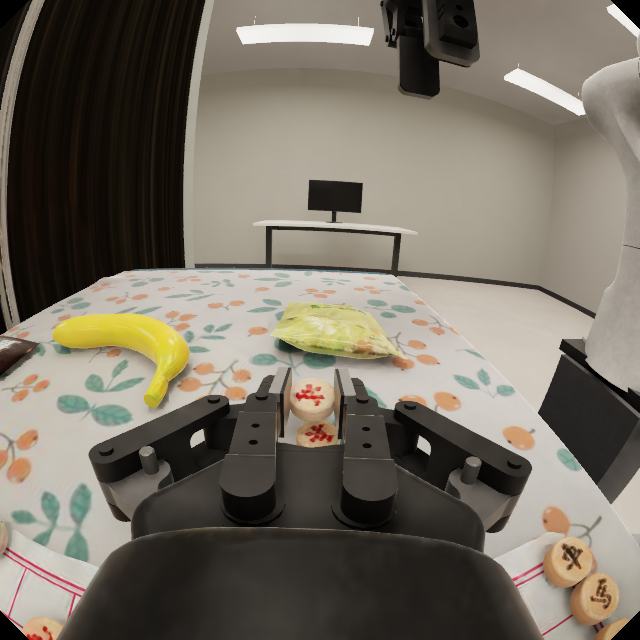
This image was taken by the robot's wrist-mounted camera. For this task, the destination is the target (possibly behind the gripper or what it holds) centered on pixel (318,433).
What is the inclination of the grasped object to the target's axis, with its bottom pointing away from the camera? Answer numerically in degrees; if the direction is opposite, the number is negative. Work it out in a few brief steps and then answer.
Bottom at [312, 405]
10 mm back along its center line: [312, 392]
If it were straight, that would be at [312, 390]
The difference has a component of 1.9 px towards the camera
At about 1.09 px/mm, that's 1.9 / 1.09 = 1.7 mm
Its top leans asin(1.7 / 10) = 10° that way, so its bottom points away from the camera
Answer: 10
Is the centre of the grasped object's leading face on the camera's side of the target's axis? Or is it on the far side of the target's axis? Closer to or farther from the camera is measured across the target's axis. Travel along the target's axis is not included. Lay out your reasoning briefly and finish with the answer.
Bottom at [312, 405], target at [318, 433]
Gap along the axis ≈ 15.9 mm
Pushed straight on, it lands at [311, 427]
Its miss has a component of 5.8 px away from the camera
Scale that way ≈ 1.17 px/mm
Offset = 5.8 / 1.17 = 5.0 mm
Answer: far side
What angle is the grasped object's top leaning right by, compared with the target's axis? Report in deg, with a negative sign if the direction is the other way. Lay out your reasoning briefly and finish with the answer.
Bottom at [312, 405]
10 mm back along its center line: [312, 392]
If it were straight, that would be at [312, 390]
The difference has a component of 0.2 px left
At about 1.93 px/mm, that's 0.2 / 1.93 = 0.1 mm
Its top leans asin(0.1 / 10) = 1° that way, so its bottom points right
Answer: -1
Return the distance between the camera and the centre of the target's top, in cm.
16.9 cm
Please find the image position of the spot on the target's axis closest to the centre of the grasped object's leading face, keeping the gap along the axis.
[319, 411]
